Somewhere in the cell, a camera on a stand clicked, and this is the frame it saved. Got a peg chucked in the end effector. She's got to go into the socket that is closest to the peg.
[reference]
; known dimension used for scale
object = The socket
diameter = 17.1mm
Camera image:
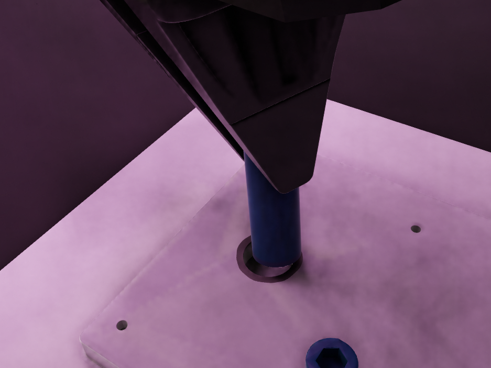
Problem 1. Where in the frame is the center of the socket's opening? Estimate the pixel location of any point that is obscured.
(268, 255)

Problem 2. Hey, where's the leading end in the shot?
(277, 253)

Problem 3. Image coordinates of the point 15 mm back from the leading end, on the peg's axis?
(274, 214)

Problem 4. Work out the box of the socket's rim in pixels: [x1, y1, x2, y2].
[243, 236, 294, 276]

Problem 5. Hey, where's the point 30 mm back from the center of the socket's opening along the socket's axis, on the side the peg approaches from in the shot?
(268, 191)

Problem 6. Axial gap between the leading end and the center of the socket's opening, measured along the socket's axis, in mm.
2.6 mm

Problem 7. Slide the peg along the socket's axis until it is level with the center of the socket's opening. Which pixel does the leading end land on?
(276, 258)

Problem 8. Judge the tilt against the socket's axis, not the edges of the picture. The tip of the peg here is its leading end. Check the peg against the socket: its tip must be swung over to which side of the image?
Left

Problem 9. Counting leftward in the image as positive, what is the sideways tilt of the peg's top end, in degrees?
3°

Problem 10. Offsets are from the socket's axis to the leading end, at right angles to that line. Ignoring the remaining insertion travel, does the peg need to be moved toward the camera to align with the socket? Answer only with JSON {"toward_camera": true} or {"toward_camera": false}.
{"toward_camera": false}

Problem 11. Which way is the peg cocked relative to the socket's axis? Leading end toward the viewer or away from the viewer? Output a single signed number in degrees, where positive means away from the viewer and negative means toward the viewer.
-14

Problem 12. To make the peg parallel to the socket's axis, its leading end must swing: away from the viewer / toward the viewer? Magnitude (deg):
away, 14°
